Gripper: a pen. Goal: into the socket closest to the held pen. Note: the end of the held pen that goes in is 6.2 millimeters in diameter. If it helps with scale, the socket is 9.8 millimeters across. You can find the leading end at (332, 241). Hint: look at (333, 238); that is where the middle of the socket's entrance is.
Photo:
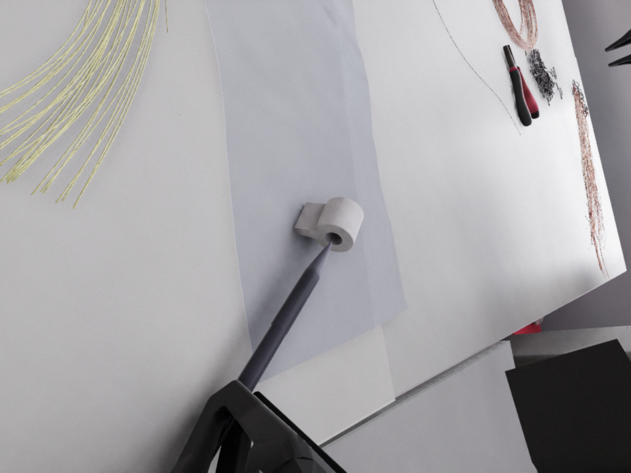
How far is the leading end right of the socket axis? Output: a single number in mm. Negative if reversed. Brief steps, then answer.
Leading end at (332, 241), socket at (333, 238)
Gap along the axis ≈ 0.9 mm
Pushed straight in, it lands at (332, 240)
Its miss has a component of 0.3 px left
Scale that way ≈ 1.86 px/mm
Offset = 0.3 / 1.86 = 0.2 mm
Answer: -0.2

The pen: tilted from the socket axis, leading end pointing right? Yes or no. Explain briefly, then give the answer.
Leading end at (332, 241)
50 mm back along its center line: (289, 312)
If it were straight, that would be at (300, 319)
The difference has a component of 12.9 px left
At about 2.12 px/mm, that's 12.9 / 2.12 = 6.1 mm
Its rear end leans asin(6.1 / 50) = 7° that way, so its leading end points right
Answer: yes

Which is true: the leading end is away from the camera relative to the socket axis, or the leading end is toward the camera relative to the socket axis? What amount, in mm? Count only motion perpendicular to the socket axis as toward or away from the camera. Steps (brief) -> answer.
Leading end at (332, 241), socket at (333, 238)
Gap along the axis ≈ 0.9 mm
Pushed straight in, it lands at (332, 240)
Its miss has a component of 1.7 px away from the camera
Scale that way ≈ 1.14 px/mm
Offset = 1.7 / 1.14 = 1.5 mm
Answer: away, 1.5 mm
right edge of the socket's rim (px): (342, 242)
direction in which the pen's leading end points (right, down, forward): [0.42, -0.66, 0.62]
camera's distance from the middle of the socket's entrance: 24.7 cm
